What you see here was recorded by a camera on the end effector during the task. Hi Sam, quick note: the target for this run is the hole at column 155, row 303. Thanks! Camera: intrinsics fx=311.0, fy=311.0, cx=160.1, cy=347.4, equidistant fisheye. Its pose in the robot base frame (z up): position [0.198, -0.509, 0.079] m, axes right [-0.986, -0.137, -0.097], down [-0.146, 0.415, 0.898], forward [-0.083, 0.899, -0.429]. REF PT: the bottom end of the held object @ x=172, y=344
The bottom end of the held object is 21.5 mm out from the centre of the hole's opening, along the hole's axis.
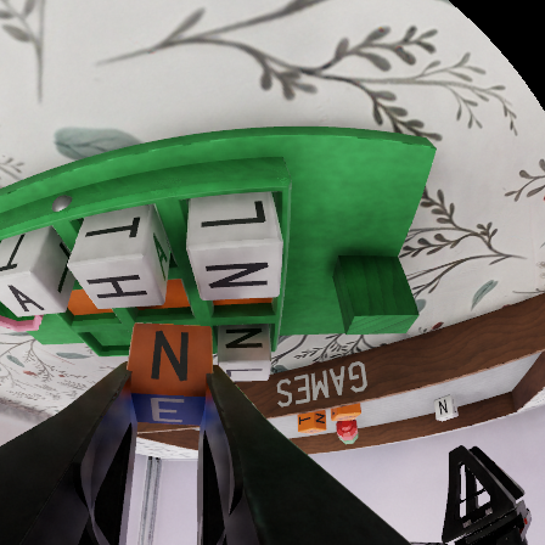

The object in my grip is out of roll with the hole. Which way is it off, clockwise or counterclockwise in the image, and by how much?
Clockwise, by 13°.
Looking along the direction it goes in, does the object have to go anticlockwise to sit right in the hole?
Yes
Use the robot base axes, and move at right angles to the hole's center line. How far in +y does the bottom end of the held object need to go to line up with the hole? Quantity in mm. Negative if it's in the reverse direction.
13
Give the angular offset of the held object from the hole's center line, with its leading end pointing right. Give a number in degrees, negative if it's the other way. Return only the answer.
-1
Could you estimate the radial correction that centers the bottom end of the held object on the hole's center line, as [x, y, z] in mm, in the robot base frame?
[5.3, 13.0, 0.0]
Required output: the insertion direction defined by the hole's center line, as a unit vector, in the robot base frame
[0.00, 0.00, -1.00]
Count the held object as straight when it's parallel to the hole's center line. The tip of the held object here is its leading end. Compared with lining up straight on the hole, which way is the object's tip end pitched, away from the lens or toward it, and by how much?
Away from the lens, 9°
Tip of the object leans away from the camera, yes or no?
Yes
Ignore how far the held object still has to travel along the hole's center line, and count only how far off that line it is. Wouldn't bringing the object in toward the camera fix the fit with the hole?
No
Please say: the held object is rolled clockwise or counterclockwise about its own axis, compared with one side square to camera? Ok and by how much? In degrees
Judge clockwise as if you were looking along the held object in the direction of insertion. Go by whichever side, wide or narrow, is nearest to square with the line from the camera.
2 degrees counterclockwise
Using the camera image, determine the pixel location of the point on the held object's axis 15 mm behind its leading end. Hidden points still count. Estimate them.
x=169, y=392
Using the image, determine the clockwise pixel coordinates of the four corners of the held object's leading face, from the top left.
x=133, y=320, x=212, y=323, x=204, y=365, x=139, y=362
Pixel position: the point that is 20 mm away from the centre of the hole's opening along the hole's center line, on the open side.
x=149, y=355
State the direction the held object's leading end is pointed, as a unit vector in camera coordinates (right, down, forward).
[0.07, -0.82, 0.57]
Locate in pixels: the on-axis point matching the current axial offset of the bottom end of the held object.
x=148, y=359
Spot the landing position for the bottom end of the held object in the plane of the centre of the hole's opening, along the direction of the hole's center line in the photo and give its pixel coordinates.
x=177, y=283
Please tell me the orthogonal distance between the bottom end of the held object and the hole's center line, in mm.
14
